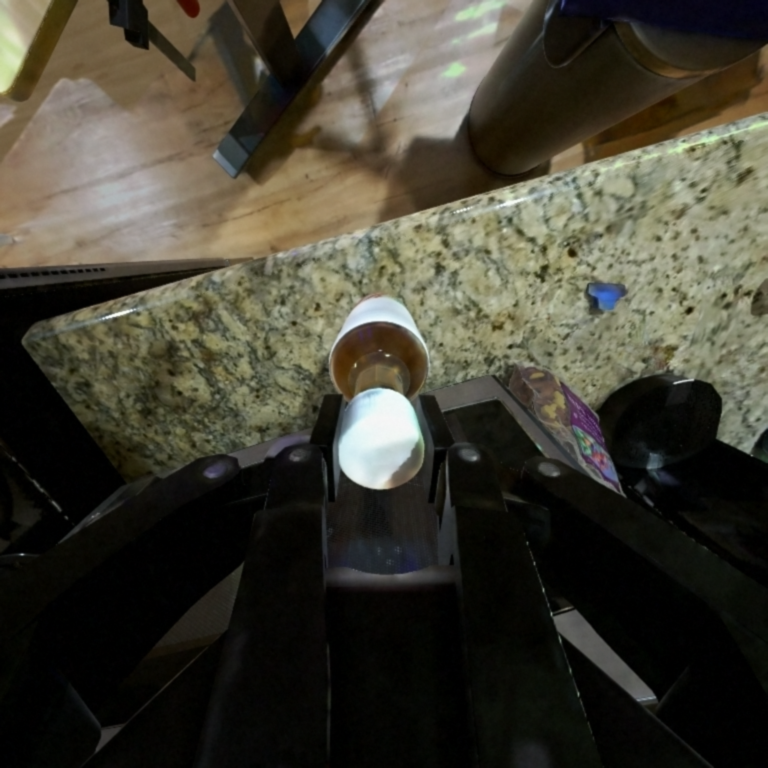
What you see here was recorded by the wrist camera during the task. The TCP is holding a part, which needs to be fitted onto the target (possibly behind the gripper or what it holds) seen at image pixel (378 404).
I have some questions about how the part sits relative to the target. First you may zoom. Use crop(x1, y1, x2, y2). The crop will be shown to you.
crop(290, 310, 460, 480)
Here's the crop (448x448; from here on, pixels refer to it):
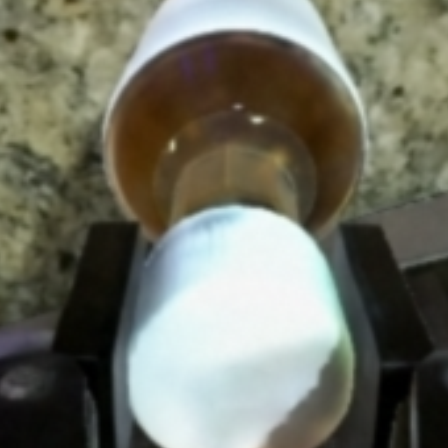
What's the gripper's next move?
Move the part 3 mm away from the viewer. Then push it straight on.
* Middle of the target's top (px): (233, 248)
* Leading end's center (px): (236, 295)
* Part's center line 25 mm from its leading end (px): (239, 394)
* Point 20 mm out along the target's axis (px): (233, 305)
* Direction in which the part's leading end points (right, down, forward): [-0.03, -0.39, 0.92]
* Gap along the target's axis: 23 mm
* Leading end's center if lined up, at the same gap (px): (233, 313)
